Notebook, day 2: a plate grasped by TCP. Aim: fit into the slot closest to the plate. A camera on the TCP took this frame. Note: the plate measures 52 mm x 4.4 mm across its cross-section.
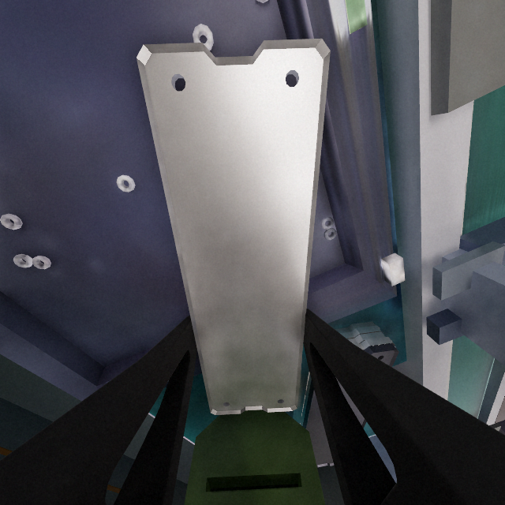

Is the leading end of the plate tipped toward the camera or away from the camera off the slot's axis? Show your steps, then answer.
Leading end at (254, 409)
50 mm back along its center line: (250, 350)
If it were straight, that would be at (251, 355)
The difference has a component of 4.4 px away from the camera
At about 1.79 px/mm, that's 4.4 / 1.79 = 2.5 mm
Its rear end leans asin(2.5 / 50) = 3° that way, so its leading end points toward the camera
=> Toward

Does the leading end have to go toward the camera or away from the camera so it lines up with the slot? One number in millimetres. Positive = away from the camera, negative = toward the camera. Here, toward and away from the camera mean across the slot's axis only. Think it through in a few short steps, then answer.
Leading end at (254, 409), slot at (253, 482)
Gap along the axis ≈ 23.6 mm
Pushed straight in, it lands at (254, 428)
Its miss has a component of 53.1 px away from the camera
Scale that way ≈ 2.2 px/mm
Offset = 53.1 / 2.2 = 24.1 mm
=> -24.1

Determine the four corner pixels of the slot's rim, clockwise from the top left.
(206, 477), (300, 472), (302, 486), (205, 491)

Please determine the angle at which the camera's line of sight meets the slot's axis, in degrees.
14

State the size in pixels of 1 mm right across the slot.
1.8

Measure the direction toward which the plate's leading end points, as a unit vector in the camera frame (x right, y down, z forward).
[0.04, 0.91, 0.41]
